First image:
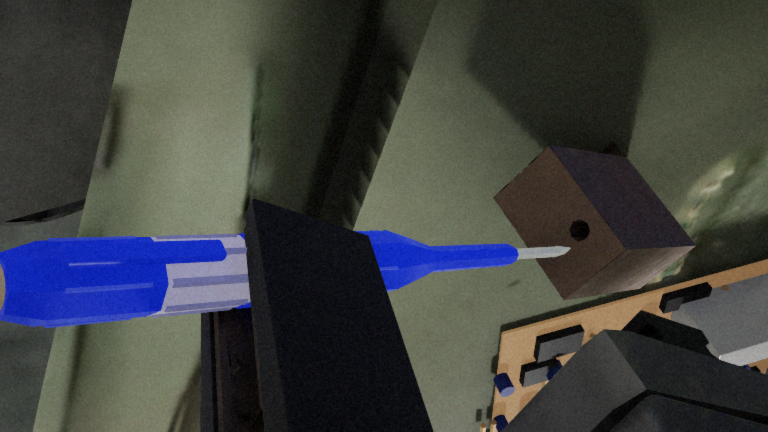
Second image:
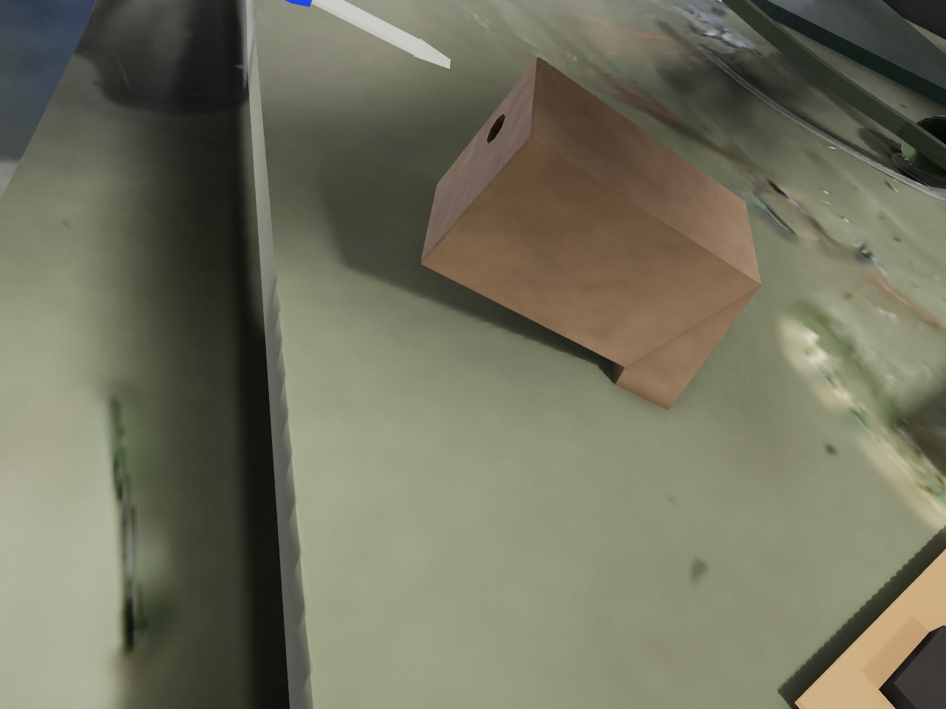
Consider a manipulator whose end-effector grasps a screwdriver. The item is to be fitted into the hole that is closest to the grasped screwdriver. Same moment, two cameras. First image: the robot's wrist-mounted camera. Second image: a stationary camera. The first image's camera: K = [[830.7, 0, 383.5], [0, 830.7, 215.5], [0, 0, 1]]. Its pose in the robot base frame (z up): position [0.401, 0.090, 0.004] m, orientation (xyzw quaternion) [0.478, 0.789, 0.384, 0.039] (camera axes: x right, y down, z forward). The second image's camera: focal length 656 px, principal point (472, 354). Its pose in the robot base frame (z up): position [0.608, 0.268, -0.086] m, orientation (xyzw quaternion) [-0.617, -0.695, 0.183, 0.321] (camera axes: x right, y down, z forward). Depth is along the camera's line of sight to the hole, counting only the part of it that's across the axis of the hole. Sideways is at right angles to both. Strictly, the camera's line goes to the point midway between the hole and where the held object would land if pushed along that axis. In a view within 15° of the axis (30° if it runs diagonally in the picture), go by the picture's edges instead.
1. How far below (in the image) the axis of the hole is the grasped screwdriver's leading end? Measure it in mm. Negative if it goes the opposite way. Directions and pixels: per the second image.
-6

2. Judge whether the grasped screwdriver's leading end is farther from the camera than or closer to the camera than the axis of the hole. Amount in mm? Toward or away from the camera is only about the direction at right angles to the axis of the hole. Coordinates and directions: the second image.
4 mm closer

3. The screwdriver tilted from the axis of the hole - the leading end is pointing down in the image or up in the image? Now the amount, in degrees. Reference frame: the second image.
5.9° up

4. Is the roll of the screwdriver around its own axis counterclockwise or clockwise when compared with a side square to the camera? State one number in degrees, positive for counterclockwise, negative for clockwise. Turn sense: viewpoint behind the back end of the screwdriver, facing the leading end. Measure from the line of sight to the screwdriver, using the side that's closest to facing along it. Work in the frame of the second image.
-31.3
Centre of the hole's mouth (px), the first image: (579, 230)
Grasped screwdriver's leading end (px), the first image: (568, 250)
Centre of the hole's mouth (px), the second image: (495, 128)
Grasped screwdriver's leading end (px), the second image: (450, 64)
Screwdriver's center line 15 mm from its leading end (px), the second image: (377, 27)
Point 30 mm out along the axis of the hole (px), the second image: (366, 47)
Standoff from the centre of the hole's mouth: 15 mm
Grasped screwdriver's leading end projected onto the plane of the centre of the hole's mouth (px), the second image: (514, 106)
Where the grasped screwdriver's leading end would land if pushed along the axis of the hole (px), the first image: (591, 249)
